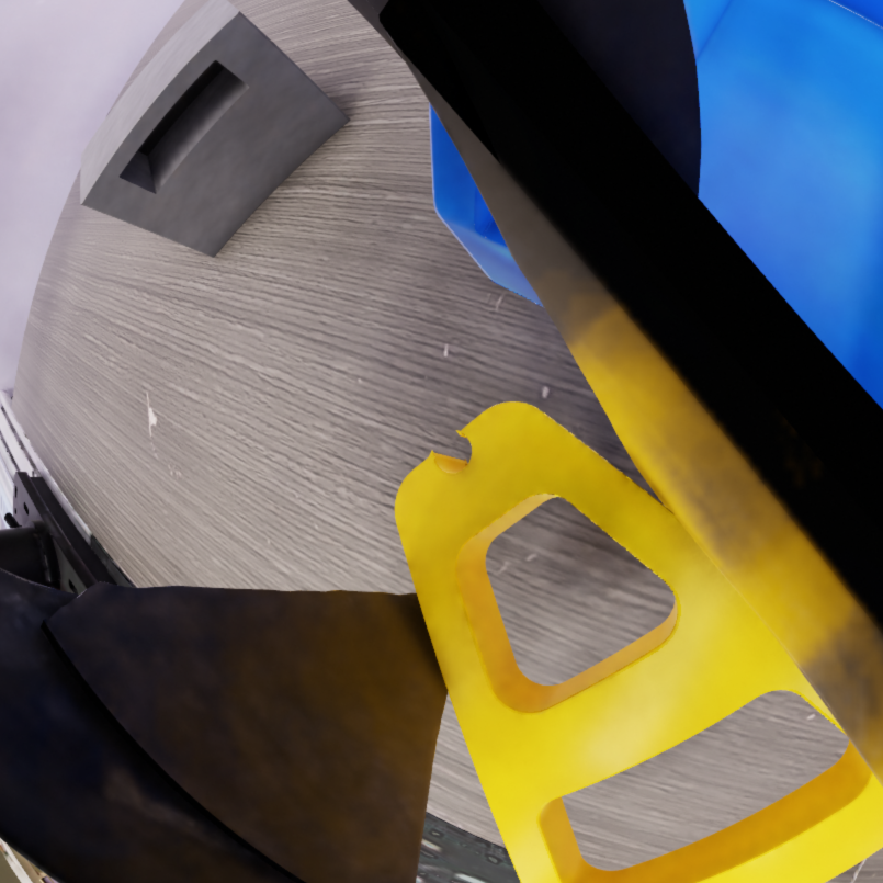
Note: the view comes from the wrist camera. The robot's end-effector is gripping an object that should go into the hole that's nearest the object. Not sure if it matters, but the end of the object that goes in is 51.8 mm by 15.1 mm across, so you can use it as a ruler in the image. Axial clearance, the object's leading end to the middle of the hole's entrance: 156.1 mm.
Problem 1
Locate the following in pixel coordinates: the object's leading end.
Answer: (460, 445)
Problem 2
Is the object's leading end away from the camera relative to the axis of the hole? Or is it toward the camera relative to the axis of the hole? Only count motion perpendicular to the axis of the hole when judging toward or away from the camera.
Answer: Away
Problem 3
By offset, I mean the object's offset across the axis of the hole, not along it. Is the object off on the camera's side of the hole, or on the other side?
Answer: the other side
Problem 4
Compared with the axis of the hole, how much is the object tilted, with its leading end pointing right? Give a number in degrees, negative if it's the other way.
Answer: 2
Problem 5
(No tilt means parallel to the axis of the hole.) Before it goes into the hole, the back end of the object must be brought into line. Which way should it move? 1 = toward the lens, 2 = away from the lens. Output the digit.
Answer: 2
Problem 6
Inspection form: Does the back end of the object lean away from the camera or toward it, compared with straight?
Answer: The back end leans 10° toward the camera.
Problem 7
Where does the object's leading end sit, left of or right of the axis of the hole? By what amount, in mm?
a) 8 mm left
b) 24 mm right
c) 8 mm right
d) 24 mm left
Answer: b
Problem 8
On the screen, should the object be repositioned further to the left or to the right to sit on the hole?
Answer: It should be repositioned further to the left.
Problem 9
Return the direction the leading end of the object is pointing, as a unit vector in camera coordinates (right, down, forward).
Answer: [-0.51, -0.78, 0.37]
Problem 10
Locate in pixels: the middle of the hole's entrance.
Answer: (181, 129)
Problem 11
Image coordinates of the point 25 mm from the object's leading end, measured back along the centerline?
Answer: (528, 548)
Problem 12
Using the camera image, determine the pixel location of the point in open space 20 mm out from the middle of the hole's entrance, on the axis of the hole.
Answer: (189, 151)
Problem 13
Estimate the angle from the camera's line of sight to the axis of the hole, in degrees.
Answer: 26°
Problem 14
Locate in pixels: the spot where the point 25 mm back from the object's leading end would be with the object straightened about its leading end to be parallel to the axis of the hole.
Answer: (529, 548)
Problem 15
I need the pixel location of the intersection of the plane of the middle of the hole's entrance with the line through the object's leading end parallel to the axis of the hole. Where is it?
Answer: (241, 105)
